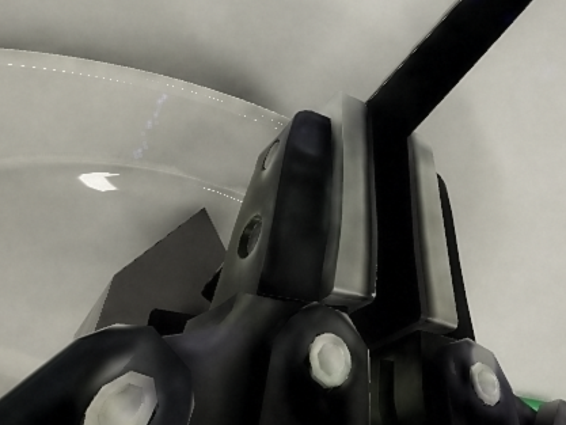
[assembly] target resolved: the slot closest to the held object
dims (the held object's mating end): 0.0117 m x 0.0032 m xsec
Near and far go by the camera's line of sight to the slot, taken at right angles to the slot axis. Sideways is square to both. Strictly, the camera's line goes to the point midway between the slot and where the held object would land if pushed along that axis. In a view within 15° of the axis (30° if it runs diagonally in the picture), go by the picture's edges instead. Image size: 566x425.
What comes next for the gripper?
Twist the held object 22° counterclockwise, as seen from its back end. Move the held object 2.5 mm left and 9.3 mm towards the camera. Then guide it straight in.
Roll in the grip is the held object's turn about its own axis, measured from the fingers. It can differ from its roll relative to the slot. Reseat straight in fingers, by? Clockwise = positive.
-19°
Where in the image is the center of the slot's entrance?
(181, 329)
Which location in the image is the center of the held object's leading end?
(219, 300)
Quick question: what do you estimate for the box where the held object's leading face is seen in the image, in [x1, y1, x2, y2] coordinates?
[198, 285, 239, 316]
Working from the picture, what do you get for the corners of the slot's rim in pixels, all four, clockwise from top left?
(151, 307), (214, 318), (210, 350), (142, 341)
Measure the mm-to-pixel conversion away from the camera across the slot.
4.2
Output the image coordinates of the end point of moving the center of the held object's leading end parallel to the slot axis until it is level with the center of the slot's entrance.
(212, 308)
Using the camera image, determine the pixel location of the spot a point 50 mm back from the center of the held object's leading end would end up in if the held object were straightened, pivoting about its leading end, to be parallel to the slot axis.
(322, 187)
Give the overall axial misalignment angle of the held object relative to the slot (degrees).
1°
